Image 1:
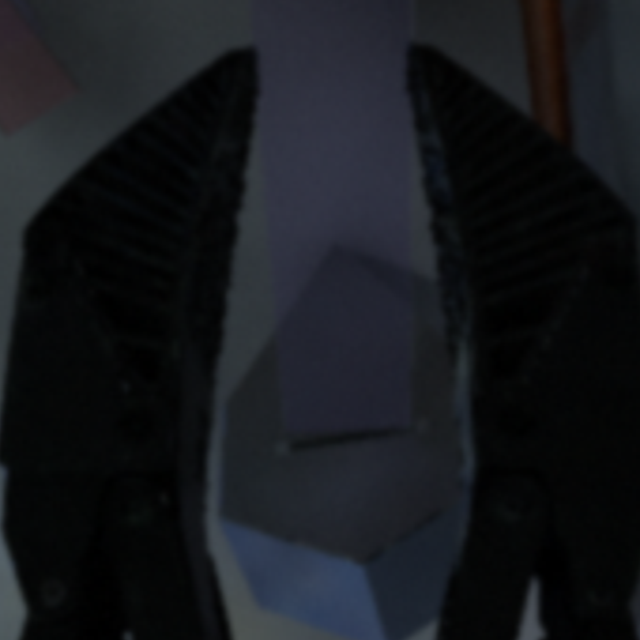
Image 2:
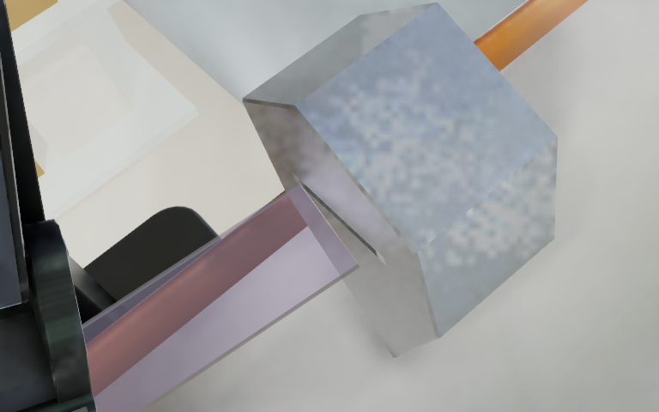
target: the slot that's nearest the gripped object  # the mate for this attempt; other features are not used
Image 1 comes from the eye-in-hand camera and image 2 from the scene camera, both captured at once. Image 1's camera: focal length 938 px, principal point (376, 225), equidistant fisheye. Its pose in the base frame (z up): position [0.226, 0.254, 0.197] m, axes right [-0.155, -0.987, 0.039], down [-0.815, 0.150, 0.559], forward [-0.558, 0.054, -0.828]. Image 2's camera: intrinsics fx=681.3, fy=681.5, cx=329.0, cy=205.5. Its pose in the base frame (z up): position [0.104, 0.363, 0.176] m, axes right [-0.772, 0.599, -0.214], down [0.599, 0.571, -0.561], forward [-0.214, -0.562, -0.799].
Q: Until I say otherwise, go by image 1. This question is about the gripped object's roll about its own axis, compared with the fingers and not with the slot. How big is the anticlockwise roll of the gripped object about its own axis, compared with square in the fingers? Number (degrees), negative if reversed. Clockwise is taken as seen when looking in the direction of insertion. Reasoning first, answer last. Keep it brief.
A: Across its leading end, its midline runs from (286, 434) to (409, 428)
Square in the fingers, that would run from (286, 431) to (410, 430)
So it's rolled about 3° anticlockwise
Answer: 3

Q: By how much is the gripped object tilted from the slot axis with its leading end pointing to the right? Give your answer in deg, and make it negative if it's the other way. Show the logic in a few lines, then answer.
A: Leading end at (347, 431)
50 mm back along its center line: (340, 242)
If it were straight, that would be at (302, 254)
The difference has a component of 39.4 px to the right
At about 5.15 px/mm, that's 39.4 / 5.15 = 7.7 mm
Its tail end leans asin(7.7 / 50) = 9° that way, so its leading end points to the left
Answer: -9

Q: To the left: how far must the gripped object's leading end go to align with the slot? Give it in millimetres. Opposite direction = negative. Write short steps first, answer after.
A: Leading end at (347, 431), slot at (351, 437)
Gap along the axis ≈ 2.6 mm
Pushed straight in, it lands at (349, 439)
Its miss has a component of 2.0 px to the left
Scale that way ≈ 4.39 px/mm
Offset = 2.0 / 4.39 = 0.5 mm
Answer: -0.5

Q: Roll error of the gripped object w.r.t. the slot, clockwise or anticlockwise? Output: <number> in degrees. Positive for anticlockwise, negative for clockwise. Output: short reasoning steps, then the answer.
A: Across its leading end, its midline runs from (286, 434) to (409, 428)
Matched to the slot, that would run from (286, 434) to (409, 427)
So it's rolled about 1° clockwise
Answer: -1
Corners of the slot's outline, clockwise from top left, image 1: (288, 442), (414, 421), (416, 431), (288, 452)
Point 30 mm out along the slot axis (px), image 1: (326, 340)
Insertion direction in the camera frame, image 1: [0.15, 0.82, 0.56]
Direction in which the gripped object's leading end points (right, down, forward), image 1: [0.01, 0.86, 0.50]
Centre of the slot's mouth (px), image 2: (336, 216)
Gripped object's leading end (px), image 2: (328, 222)
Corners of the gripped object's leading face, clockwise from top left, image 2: (299, 182), (358, 263), (359, 267), (301, 186)
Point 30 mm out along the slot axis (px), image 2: (231, 298)
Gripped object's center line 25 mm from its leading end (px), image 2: (235, 284)
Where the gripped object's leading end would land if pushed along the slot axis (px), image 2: (336, 216)
